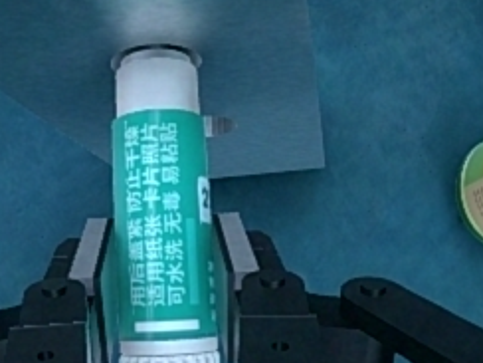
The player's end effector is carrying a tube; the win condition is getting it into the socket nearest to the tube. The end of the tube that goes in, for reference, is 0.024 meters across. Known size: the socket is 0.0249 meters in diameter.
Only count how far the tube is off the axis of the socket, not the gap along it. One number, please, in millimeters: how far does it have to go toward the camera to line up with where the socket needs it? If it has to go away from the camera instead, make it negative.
-4.0 mm
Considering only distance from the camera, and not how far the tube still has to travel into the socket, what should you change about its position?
Move it farther from the camera
